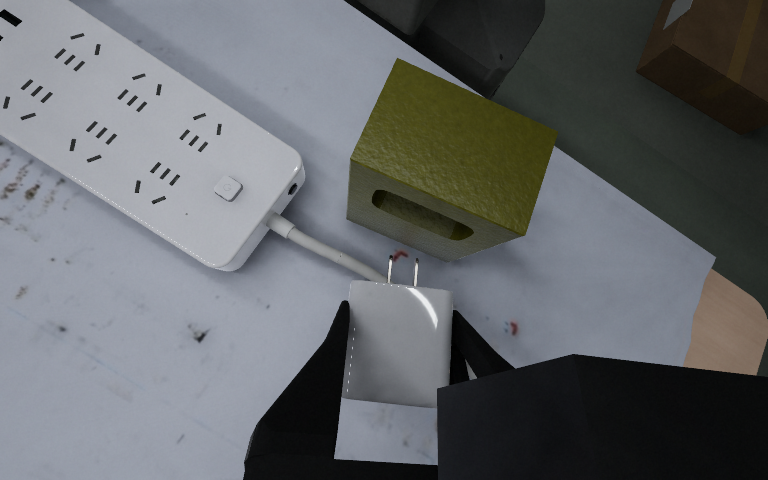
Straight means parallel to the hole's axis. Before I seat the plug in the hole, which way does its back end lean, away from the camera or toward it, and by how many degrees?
Toward the camera, by 4 degrees.
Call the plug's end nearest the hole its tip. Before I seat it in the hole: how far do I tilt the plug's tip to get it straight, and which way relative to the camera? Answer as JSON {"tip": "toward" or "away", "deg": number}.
{"tip": "toward", "deg": 4}
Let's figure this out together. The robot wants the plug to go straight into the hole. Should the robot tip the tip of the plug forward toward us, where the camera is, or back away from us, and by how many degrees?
Forward toward us, 4 degrees.
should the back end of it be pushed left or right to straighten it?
left
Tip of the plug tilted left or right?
Left
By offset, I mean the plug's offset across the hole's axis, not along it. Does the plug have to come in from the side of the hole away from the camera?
Yes
